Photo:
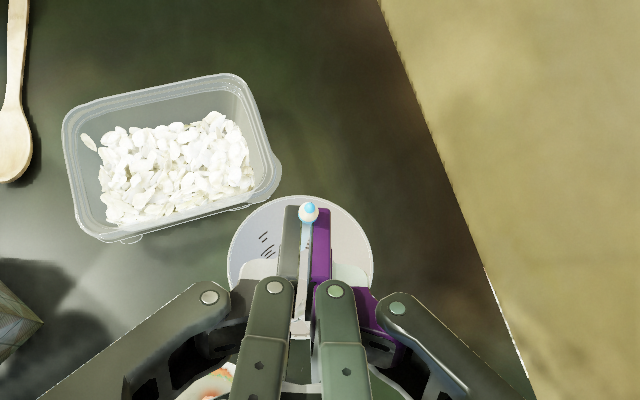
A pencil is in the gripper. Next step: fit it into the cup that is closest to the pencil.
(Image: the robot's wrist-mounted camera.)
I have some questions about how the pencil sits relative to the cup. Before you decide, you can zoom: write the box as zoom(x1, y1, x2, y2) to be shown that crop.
zoom(120, 120, 400, 400)
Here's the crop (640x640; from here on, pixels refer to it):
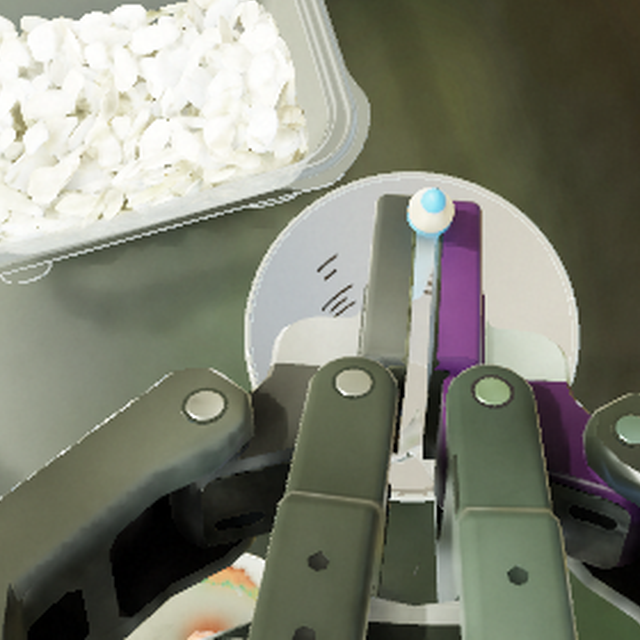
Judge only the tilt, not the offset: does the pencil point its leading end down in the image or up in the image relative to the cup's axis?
up
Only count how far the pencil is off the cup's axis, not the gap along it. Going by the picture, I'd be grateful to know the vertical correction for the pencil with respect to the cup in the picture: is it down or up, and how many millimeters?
Down, 9.7 mm
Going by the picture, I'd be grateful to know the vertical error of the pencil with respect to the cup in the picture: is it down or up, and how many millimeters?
Up, 9.7 mm
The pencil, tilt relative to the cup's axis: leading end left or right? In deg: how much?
1° right
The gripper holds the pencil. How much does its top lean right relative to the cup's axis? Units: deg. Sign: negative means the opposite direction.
-1
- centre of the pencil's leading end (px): [412, 288]
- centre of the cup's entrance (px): [413, 327]
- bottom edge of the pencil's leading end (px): [411, 300]
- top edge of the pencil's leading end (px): [412, 276]
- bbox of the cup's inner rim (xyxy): [253, 178, 572, 492]
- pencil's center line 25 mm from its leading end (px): [413, 281]
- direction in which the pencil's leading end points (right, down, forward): [-0.06, 0.16, 0.98]
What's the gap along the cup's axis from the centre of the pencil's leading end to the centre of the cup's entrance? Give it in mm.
Unclear from nearly end-on: probably 0 to 30 mm. A side view would settle it.
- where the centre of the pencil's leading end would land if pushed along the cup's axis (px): [411, 295]
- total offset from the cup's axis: 9.7 mm
